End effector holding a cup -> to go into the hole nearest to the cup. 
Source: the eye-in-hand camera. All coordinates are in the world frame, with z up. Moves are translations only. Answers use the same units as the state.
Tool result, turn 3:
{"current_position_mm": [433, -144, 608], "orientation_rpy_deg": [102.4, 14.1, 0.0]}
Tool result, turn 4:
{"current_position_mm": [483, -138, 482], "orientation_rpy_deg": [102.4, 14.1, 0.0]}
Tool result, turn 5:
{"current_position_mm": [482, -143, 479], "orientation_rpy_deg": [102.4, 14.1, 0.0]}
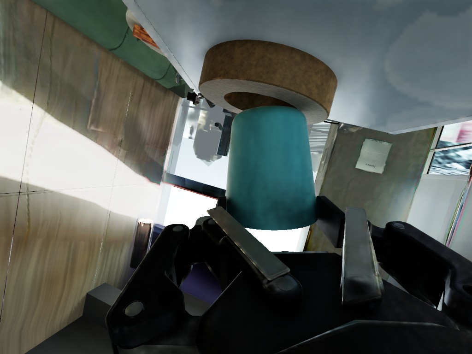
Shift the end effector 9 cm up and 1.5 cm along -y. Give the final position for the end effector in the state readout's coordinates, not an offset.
[482, -158, 569]
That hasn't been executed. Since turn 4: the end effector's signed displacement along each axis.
[-1, -5, -3]
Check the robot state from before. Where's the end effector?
[482, -143, 479]
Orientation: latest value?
[102.4, 14.1, 0.0]
